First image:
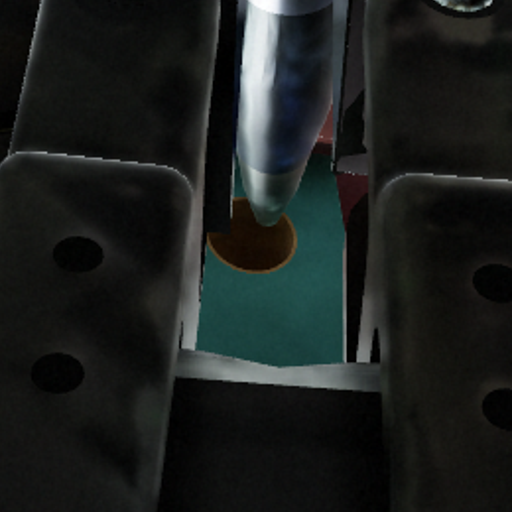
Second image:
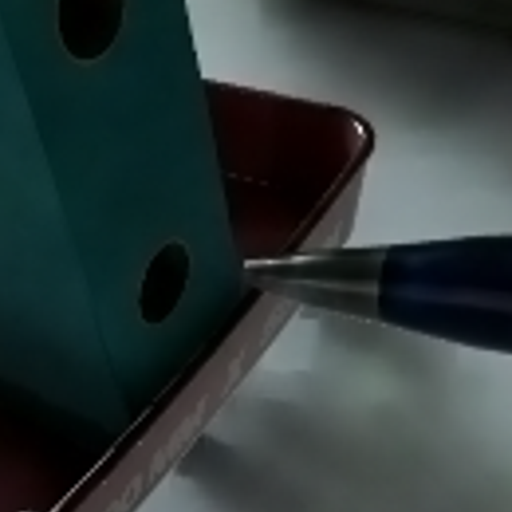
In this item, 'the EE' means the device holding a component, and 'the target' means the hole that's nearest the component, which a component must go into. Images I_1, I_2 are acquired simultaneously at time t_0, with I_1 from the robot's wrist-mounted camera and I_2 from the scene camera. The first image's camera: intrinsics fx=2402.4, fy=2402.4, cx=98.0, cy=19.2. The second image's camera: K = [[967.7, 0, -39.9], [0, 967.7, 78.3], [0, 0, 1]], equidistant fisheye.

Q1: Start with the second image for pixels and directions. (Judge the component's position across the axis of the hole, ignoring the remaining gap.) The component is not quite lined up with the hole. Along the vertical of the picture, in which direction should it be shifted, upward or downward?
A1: Downward

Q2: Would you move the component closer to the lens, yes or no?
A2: No

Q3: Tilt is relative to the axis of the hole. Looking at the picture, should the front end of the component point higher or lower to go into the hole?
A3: higher
